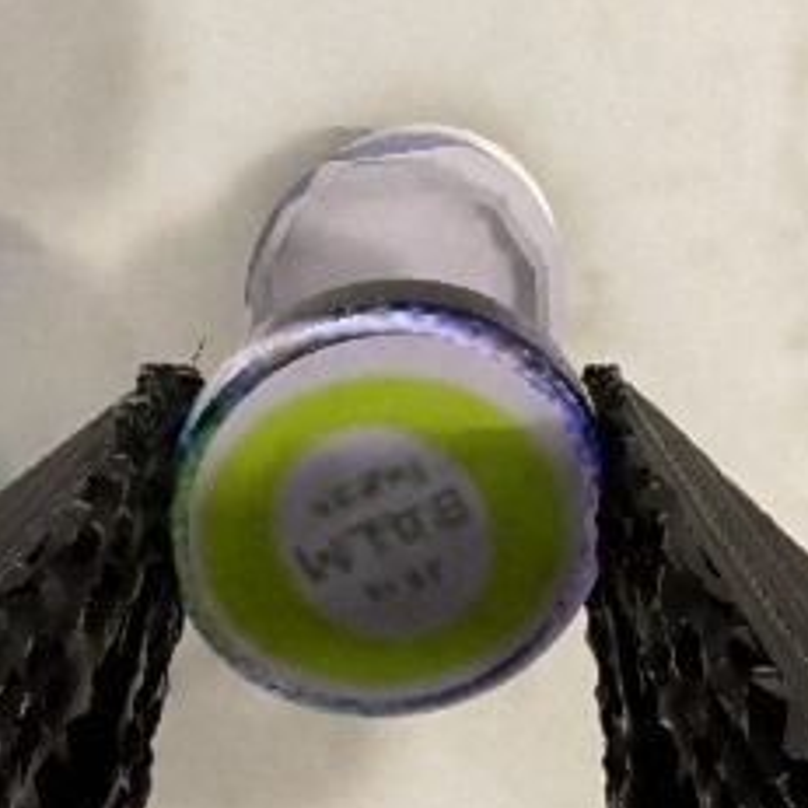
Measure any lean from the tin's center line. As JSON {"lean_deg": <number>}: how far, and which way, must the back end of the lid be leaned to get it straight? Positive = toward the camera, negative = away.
{"lean_deg": 5}
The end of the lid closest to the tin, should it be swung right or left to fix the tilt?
It should be swung right.
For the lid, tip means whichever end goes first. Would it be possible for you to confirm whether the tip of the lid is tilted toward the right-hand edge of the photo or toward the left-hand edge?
It is tilted toward the left-hand edge.
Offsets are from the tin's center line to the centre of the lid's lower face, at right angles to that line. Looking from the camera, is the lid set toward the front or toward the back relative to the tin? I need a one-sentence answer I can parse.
It is set toward the back.
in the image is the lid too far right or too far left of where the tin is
too far right
